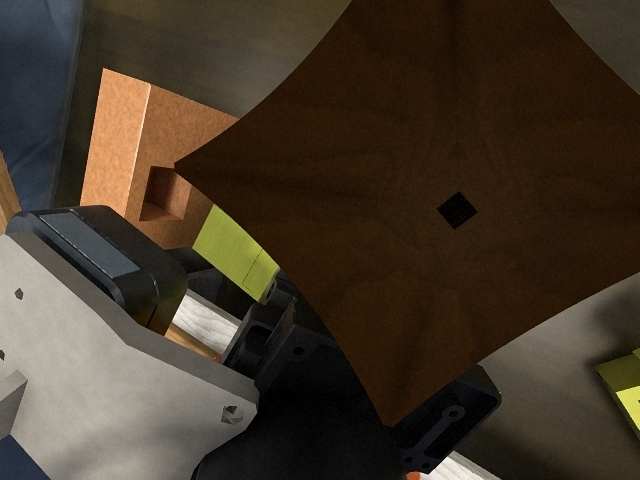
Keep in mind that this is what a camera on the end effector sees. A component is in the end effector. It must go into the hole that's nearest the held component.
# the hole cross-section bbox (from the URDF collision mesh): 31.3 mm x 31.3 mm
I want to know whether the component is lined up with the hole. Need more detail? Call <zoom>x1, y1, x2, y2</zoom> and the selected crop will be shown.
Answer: <zoom>100, 110, 340, 350</zoom>
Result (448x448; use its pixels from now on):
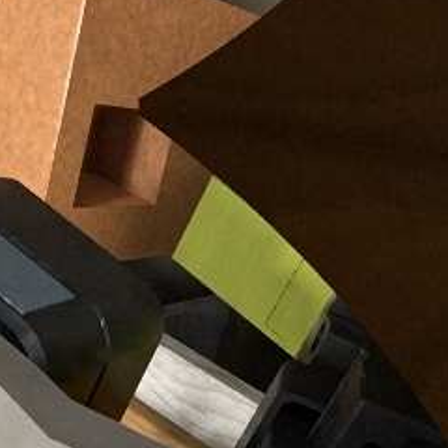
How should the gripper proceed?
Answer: Tilt the component's back end 11.1° up in the image and 8.1° closer to the camera, pivoting on its leading end. Move the component 2 mm up in the image and 18 mm closer to the camera. Then guide it straight in.
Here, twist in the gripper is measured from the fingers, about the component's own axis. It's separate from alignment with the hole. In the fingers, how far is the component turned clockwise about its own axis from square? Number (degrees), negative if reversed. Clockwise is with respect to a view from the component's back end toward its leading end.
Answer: 1.2
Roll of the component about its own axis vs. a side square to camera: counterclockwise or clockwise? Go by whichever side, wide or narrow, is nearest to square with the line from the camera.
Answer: counterclockwise
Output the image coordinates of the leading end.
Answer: [222, 213]
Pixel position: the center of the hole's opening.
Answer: [127, 158]
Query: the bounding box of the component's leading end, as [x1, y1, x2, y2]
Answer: [171, 173, 268, 257]
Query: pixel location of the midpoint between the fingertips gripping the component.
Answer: [375, 338]
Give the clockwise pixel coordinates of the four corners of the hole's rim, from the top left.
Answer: [94, 103], [177, 114], [155, 204], [72, 208]
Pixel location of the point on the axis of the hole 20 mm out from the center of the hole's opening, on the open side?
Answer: [175, 181]
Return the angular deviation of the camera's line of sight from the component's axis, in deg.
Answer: 63.2°
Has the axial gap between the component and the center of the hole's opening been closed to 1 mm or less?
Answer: no
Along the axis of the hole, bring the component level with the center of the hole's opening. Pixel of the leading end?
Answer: [162, 184]
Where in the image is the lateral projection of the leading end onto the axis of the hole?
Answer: [191, 189]
